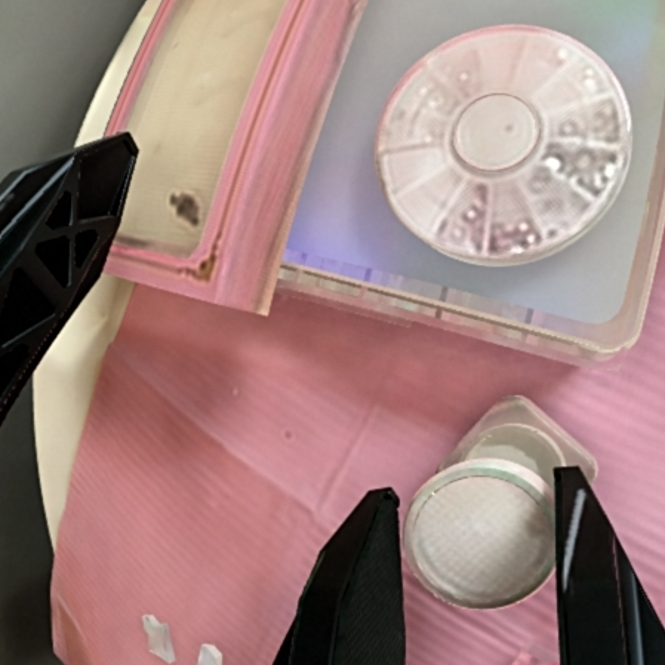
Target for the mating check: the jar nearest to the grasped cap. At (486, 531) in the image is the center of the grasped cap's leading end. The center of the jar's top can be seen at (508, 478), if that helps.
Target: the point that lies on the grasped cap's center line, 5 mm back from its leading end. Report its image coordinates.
(481, 539)
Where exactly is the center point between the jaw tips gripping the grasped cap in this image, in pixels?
(477, 485)
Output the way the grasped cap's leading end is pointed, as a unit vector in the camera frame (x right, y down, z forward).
[0.19, 0.09, 0.98]
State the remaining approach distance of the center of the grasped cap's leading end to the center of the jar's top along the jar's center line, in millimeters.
Can't tell exactly when looking along the axis: about 16 to 29 mm. A look from the side would settle it.
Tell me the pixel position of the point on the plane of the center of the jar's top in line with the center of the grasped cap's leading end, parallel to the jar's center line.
(506, 512)
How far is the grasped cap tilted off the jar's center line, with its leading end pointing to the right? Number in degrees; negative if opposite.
-5
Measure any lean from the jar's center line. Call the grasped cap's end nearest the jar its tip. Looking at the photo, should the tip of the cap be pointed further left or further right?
It should be pointed further right.
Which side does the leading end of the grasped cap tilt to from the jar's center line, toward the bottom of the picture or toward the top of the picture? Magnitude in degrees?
up, 2°
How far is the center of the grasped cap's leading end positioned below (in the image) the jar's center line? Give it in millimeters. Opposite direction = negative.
8.0
